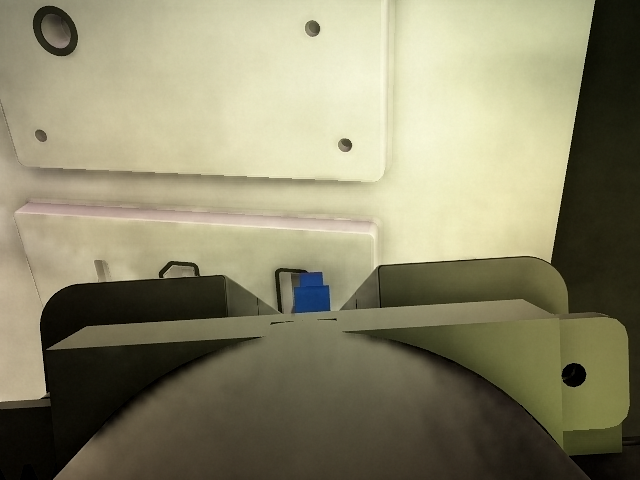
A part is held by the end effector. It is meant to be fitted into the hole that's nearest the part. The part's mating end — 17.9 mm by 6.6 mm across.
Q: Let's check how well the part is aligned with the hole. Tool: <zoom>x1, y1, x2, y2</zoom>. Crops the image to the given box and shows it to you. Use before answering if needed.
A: <zoom>270, 210, 410, 350</zoom>
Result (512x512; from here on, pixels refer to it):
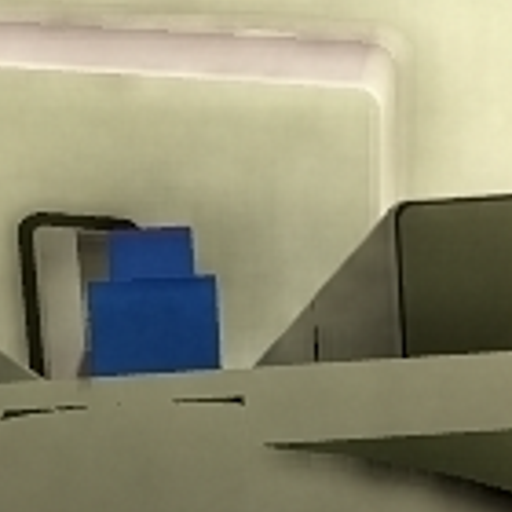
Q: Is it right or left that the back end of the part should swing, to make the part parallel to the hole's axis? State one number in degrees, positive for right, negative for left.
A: -13
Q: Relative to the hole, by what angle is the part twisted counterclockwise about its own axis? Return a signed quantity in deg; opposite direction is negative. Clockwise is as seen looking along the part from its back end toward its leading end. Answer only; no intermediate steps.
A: 0
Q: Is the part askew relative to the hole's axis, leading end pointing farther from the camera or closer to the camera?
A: farther
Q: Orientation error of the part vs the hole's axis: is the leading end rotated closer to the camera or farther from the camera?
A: farther
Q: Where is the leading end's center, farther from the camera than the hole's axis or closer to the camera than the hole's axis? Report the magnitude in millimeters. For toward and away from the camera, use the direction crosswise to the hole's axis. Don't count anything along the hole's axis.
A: closer, 7.0 mm
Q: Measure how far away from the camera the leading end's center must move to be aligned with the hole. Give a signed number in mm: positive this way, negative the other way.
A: 7.0
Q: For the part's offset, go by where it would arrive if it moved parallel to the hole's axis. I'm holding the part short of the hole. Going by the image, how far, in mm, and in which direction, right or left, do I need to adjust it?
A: 4.8 mm, left
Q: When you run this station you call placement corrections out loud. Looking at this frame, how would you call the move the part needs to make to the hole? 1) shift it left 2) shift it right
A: 1
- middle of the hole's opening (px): [89, 331]
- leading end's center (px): [155, 322]
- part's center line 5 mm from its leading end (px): [157, 357]
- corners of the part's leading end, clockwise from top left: [108, 230], [191, 225], [201, 409], [121, 414]
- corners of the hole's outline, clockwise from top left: [38, 230], [126, 237], [138, 428], [54, 421]
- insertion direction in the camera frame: [0.20, -0.48, 0.85]
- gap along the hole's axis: 4.7 mm
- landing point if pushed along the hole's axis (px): [167, 290]
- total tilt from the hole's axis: 14°
